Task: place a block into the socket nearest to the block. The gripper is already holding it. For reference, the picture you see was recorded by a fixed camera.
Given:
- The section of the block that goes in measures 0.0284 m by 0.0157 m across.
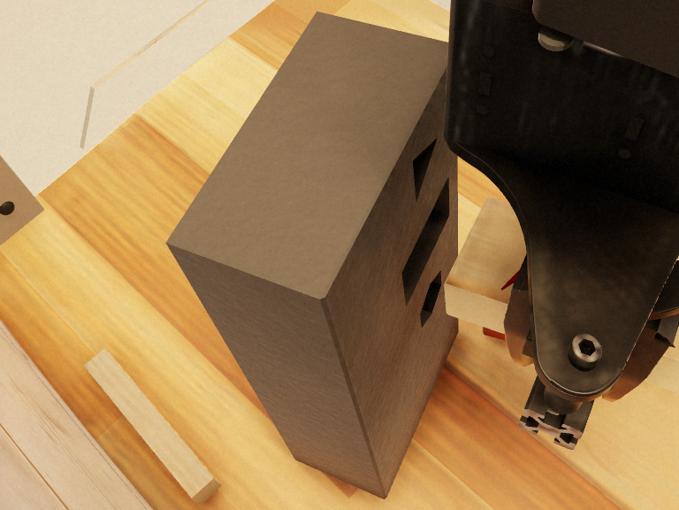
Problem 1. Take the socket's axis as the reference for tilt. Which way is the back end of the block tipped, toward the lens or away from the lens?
Toward the lens
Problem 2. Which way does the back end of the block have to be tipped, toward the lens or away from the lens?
Away from the lens
